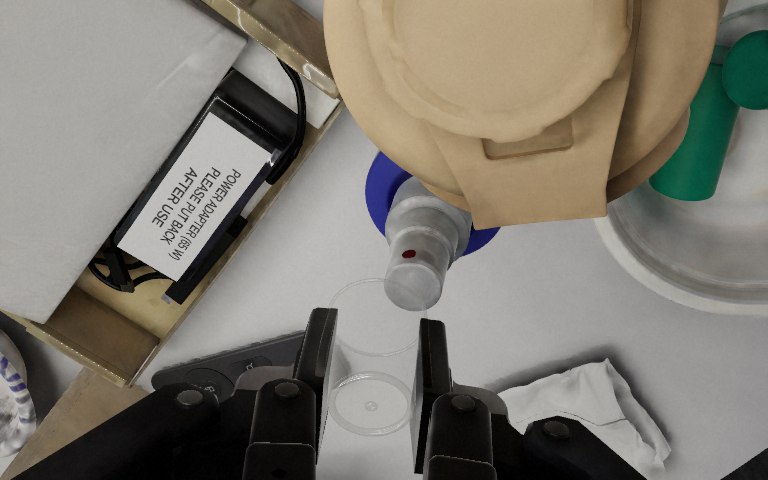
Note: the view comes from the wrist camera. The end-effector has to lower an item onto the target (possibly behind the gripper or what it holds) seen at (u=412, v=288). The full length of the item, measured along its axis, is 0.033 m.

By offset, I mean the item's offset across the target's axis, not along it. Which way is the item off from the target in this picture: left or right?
left
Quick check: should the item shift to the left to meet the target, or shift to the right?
It should shift to the right.
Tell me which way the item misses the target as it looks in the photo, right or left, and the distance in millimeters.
Left, 7 millimeters
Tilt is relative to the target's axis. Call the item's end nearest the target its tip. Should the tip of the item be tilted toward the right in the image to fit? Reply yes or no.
yes
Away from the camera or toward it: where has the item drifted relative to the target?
Toward it
